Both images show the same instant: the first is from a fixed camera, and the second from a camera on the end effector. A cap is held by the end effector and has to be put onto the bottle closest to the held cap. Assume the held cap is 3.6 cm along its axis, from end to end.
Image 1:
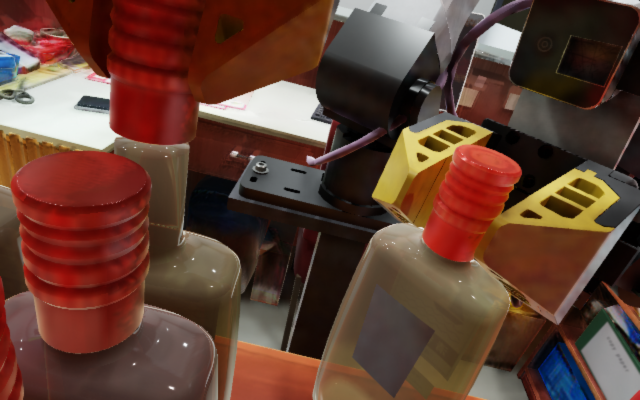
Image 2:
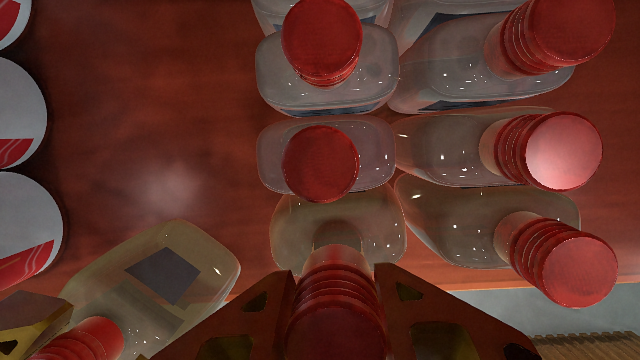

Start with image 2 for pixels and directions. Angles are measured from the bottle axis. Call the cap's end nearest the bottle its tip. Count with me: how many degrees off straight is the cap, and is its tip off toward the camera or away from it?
5 degrees, toward the camera.
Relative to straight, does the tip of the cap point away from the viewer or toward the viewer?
toward
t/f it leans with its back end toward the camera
false
